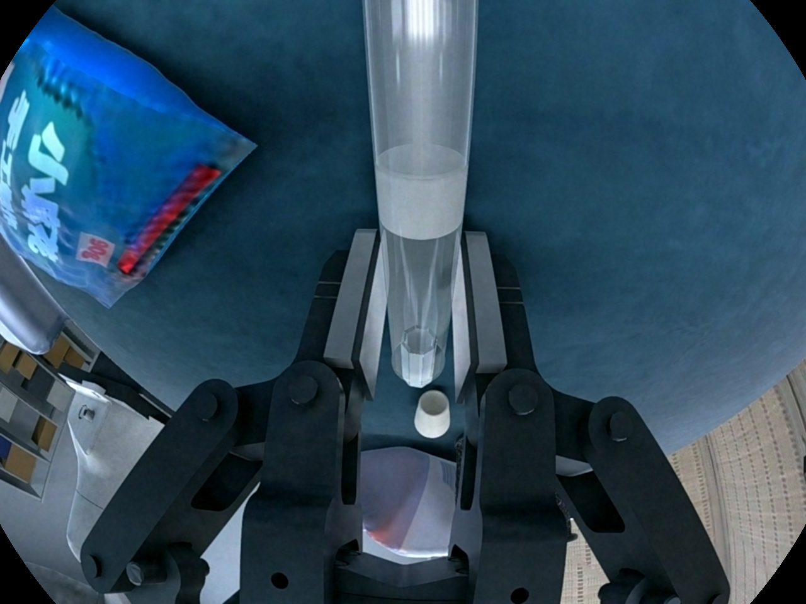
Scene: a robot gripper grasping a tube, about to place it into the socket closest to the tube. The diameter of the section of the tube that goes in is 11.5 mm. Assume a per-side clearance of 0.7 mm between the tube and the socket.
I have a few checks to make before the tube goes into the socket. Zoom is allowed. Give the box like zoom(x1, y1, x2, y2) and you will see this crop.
zoom(340, 290, 490, 440)
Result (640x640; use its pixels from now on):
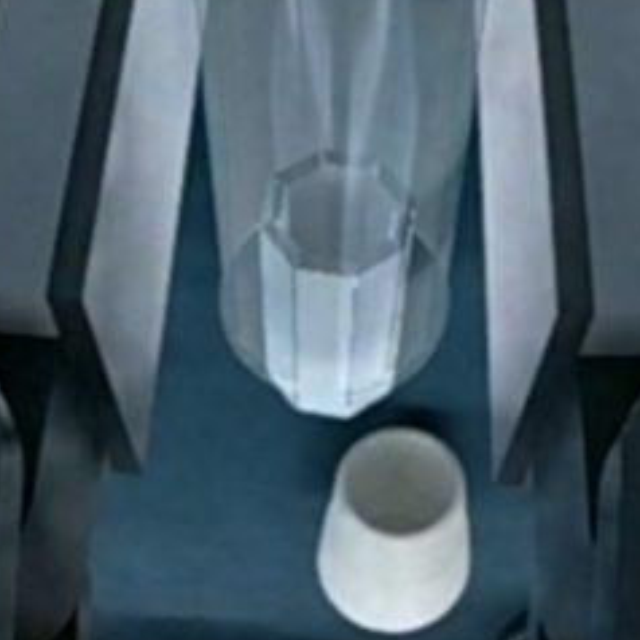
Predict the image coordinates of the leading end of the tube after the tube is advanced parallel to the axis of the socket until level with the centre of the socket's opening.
(336, 495)
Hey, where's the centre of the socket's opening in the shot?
(400, 482)
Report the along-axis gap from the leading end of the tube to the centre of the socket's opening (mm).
32.6 mm
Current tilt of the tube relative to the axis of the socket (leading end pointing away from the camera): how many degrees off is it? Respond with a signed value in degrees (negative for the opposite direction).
+1
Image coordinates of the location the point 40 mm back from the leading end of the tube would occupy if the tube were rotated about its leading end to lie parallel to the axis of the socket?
(325, 77)
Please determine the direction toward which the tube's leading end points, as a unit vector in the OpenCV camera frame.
[0.03, 0.66, 0.75]
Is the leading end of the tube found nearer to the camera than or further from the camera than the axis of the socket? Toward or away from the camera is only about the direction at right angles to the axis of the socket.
nearer
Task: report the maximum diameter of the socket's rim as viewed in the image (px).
113 px
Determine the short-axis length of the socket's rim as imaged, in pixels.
102 px
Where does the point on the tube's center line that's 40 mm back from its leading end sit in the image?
(340, 83)
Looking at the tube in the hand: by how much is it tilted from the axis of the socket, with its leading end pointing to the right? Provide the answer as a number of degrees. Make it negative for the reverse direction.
-1
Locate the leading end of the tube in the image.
(333, 358)
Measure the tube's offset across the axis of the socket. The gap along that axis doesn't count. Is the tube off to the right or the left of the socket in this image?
The left
